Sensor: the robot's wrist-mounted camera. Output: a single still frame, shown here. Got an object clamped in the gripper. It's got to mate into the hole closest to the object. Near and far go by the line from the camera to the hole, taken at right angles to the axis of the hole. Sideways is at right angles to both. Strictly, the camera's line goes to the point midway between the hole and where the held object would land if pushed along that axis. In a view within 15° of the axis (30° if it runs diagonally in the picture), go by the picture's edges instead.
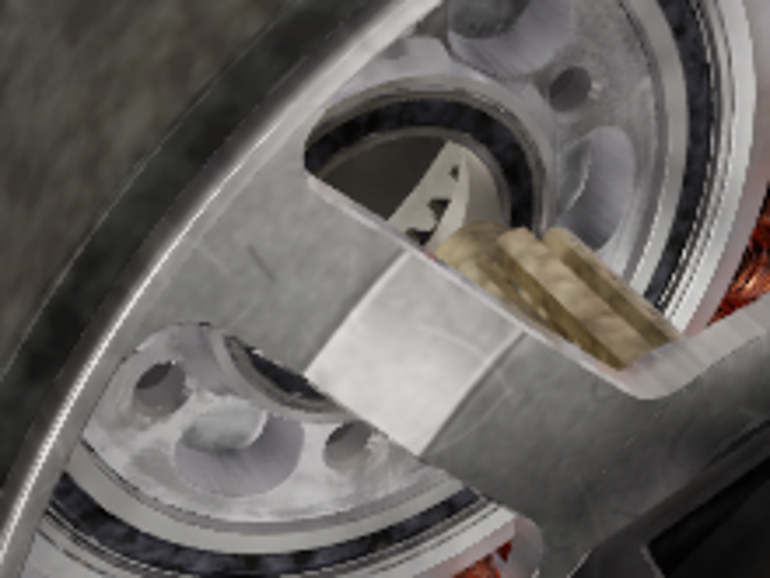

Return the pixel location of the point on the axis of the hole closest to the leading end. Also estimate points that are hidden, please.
[405, 272]
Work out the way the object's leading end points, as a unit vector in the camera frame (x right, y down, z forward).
[-0.49, -0.44, 0.75]
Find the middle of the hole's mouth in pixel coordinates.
[388, 254]
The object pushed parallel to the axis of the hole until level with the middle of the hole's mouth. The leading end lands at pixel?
[453, 247]
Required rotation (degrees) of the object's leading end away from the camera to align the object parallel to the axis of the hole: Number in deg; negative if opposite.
1
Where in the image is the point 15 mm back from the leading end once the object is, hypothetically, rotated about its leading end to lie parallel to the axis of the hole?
[616, 411]
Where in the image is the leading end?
[471, 265]
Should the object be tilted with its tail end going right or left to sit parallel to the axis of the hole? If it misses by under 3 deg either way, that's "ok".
ok
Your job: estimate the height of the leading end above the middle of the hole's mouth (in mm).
2
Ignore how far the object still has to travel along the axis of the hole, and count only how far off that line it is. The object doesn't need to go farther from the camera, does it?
No, it doesn't.
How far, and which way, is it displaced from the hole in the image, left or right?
3 mm right
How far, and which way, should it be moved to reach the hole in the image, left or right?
3 mm left
